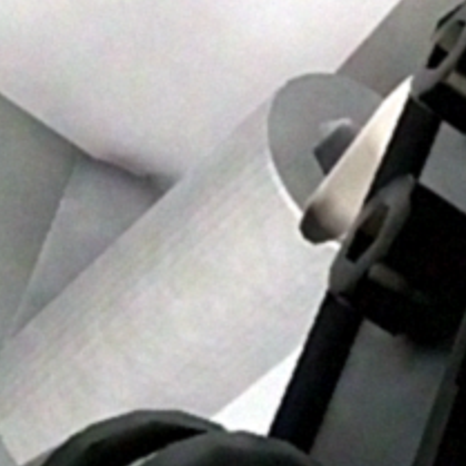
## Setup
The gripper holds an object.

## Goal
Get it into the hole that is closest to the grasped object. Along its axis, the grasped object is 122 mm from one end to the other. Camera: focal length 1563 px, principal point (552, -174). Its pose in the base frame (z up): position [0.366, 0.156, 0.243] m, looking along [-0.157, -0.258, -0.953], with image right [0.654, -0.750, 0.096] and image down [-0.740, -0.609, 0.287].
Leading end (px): (312, 230)
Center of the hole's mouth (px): (355, 162)
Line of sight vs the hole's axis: 50.5 degrees
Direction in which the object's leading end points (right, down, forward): [-0.64, 0.63, 0.44]
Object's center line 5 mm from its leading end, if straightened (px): (347, 200)
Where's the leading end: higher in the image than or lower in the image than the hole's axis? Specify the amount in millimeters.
2.0 mm lower
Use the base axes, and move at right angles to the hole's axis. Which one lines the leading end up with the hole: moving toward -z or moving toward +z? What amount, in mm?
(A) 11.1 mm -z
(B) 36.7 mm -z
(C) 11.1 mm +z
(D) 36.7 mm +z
A
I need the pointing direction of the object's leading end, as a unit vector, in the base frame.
[-0.95, -0.02, -0.30]
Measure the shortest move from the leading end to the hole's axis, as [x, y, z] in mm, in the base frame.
[3.6, -2.6, -11.1]
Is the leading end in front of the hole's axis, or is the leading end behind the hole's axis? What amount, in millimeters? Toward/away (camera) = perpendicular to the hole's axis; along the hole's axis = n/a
11.7 mm in front
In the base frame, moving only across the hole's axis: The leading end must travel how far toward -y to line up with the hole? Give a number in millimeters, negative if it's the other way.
2.6
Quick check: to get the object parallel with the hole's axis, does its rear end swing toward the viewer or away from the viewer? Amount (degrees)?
0.2 degrees away
